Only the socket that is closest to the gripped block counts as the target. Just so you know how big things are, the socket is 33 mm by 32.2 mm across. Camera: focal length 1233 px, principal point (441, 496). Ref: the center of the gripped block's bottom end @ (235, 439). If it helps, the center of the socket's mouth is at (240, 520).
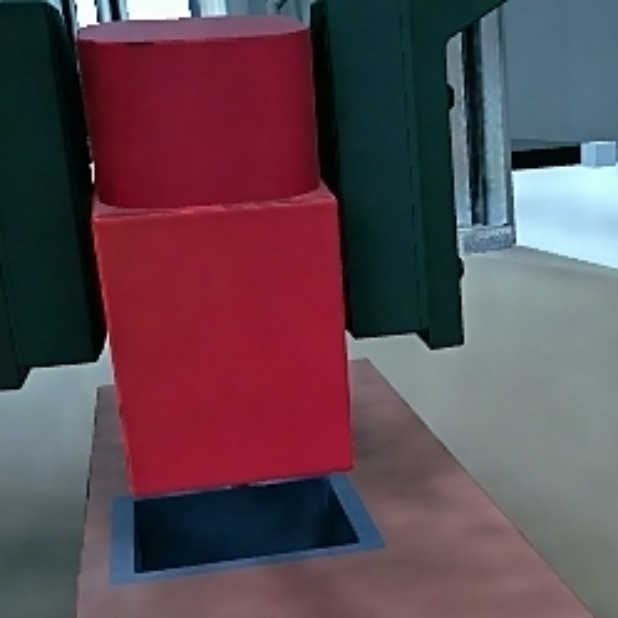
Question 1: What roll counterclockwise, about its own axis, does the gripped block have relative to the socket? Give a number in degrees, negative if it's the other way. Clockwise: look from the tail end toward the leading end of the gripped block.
0

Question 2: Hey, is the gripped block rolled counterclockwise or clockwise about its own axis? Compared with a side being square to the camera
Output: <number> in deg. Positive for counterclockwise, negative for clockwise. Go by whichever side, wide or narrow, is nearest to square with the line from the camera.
3

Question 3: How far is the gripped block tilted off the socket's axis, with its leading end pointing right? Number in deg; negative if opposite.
0

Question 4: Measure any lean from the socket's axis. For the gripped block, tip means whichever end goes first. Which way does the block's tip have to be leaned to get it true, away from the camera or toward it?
Toward

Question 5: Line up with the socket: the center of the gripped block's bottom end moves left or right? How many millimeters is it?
1 mm left

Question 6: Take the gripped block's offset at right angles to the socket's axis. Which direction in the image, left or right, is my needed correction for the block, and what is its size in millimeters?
Left, 1 mm

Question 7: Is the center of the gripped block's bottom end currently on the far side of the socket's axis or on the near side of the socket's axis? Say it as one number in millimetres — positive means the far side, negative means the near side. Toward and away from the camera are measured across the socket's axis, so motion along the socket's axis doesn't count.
0
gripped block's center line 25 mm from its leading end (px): (218, 278)
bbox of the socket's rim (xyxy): [133, 476, 361, 573]
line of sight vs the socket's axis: 71°
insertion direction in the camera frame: [0.05, 0.94, 0.33]
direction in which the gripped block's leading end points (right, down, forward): [0.02, 0.89, 0.45]
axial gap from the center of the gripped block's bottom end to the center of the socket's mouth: 13 mm
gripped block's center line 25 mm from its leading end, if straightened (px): (217, 273)
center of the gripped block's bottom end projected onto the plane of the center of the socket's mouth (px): (244, 521)
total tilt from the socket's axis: 8°
